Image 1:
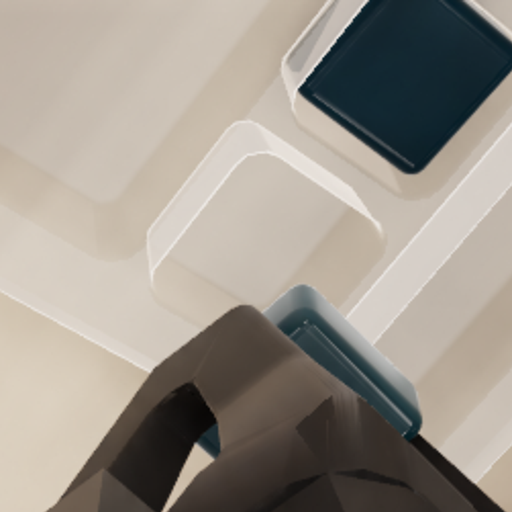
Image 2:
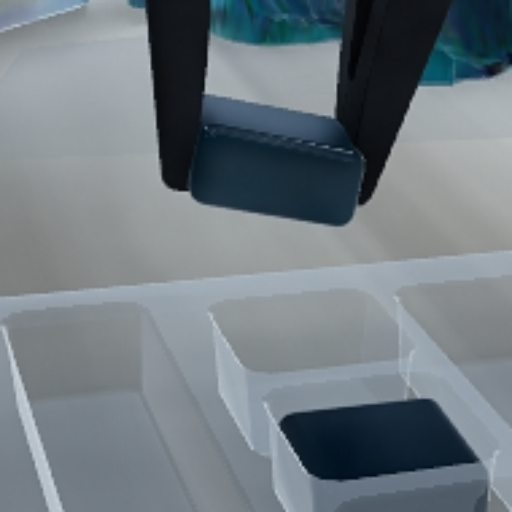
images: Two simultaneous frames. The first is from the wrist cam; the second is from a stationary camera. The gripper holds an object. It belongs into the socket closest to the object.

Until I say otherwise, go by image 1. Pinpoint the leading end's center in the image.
(298, 386)
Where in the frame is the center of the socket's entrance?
(269, 263)
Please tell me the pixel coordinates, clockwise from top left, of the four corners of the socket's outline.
(256, 142), (397, 236), (281, 372), (138, 290)
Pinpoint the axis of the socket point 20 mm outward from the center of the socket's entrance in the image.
(302, 350)
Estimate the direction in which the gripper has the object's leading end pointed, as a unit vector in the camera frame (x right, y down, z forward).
[-0.07, -0.45, 0.89]
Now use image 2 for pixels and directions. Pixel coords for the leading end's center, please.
(262, 197)
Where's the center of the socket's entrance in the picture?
(310, 328)
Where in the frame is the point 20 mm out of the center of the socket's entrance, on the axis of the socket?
(311, 179)
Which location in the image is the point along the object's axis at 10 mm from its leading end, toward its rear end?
(277, 119)
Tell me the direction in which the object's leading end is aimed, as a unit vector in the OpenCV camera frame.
[-0.23, 0.90, 0.36]
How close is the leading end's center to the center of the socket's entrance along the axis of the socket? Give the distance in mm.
16.2 mm
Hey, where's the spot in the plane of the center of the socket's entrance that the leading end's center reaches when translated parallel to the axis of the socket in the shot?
(262, 315)
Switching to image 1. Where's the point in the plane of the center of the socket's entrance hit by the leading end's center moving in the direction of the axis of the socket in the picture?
(272, 314)
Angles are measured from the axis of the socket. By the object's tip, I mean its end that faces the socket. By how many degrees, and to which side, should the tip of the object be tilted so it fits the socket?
8° to the left
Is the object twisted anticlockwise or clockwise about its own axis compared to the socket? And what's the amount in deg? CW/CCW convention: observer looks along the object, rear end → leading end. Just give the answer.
clockwise, 9°
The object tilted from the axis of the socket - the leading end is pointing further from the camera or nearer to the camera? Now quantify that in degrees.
further, 9°
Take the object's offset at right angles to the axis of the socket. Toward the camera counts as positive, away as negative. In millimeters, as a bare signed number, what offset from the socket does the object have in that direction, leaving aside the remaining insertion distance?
-7.0
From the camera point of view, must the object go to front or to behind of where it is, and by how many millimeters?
To front, 7.0 mm
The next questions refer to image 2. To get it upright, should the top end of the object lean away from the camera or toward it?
toward
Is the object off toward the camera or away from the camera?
away from the camera
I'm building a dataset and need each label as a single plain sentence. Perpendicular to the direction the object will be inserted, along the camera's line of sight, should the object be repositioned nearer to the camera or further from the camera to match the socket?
It should be repositioned nearer to the camera.
